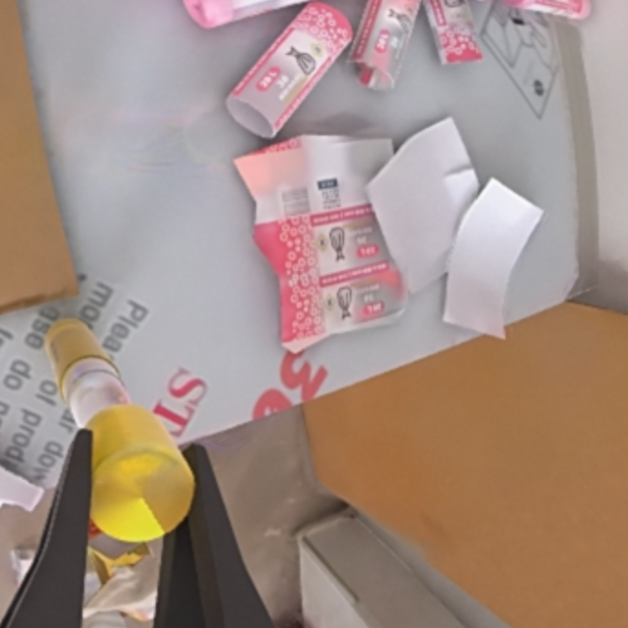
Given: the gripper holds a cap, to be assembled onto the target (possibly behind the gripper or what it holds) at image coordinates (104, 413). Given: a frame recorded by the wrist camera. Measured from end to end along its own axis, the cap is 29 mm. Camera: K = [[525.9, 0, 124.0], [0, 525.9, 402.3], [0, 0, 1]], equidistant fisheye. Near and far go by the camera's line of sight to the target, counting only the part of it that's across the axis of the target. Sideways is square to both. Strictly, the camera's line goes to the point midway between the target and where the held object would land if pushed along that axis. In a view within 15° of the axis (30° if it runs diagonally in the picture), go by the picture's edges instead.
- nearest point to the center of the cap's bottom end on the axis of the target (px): (127, 458)
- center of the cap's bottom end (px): (123, 447)
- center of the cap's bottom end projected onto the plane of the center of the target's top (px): (101, 404)
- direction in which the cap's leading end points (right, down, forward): [-0.15, -0.32, 0.94]
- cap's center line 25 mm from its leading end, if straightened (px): (146, 492)
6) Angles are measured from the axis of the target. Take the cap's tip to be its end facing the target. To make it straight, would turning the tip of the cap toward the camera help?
Yes
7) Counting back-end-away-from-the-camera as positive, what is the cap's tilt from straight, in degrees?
-4 degrees
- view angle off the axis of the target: 25°
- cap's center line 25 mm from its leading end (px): (139, 489)
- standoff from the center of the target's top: 34 mm
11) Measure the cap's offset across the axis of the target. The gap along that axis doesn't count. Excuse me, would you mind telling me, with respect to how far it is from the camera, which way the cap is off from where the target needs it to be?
Too near the camera
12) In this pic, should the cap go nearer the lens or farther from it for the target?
Farther
